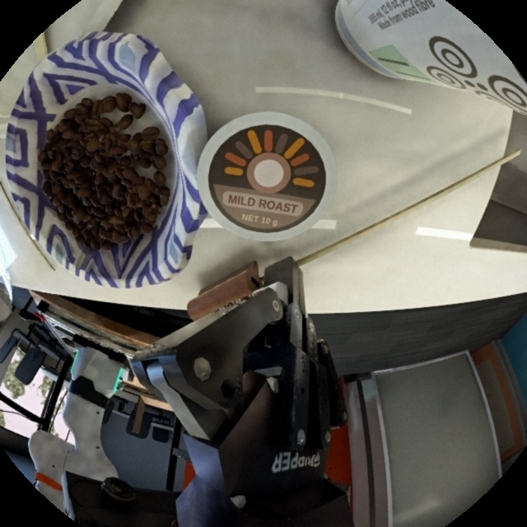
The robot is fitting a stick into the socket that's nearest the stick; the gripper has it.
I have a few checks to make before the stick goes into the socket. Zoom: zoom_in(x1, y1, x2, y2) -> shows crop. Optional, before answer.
zoom_in(210, 220, 310, 320)
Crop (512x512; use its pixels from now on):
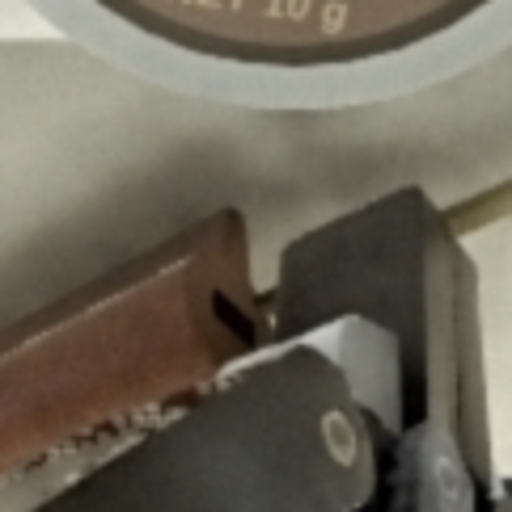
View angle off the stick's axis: 63°
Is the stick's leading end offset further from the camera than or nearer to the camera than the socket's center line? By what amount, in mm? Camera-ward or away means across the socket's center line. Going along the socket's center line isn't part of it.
8.8 mm further
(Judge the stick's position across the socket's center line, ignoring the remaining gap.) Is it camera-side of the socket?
No.
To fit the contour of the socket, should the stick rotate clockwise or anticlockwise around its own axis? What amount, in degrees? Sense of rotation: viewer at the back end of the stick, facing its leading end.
Unclear from this view: somewhere between 45° clockwise and 0°. A closer look or another angle would help.
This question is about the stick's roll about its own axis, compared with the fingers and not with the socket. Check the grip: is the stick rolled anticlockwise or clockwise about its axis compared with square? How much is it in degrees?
Can't tell exactly from this view: somewhere between 2° anticlockwise and 47° anticlockwise. I'd look again from closer, or from another side.
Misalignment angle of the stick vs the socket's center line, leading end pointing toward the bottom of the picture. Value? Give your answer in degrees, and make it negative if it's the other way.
-1
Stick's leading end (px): (264, 307)
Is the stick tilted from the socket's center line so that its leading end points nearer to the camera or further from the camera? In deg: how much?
1° further
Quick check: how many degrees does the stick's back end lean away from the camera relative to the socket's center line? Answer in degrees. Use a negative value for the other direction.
-1
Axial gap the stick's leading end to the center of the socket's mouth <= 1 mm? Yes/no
Yes
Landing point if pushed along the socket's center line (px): (263, 308)
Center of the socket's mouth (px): (234, 319)
